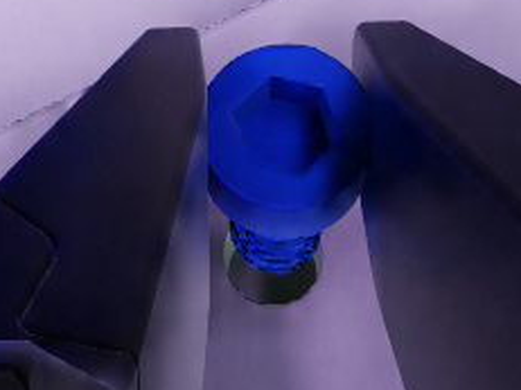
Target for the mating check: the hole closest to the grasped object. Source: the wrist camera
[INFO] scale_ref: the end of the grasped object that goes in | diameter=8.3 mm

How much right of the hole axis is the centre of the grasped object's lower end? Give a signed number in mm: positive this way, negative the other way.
0.3
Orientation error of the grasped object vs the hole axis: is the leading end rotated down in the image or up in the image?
down
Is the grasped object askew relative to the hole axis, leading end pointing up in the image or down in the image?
down
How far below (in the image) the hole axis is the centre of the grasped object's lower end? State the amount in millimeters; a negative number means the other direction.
-1.9
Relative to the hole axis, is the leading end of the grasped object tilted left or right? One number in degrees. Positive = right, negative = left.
-1
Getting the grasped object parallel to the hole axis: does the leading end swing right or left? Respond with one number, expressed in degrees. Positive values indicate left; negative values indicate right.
-1
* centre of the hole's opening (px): [273, 255]
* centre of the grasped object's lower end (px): [275, 228]
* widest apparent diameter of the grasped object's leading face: 93 px
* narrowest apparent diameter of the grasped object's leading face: 89 px
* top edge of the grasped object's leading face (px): [273, 183]
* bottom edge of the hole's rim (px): [274, 305]
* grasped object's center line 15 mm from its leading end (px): [278, 180]
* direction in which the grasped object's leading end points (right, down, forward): [0.07, 0.43, 0.90]
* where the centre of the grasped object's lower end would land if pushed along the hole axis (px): [275, 234]
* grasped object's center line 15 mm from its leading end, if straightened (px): [276, 199]
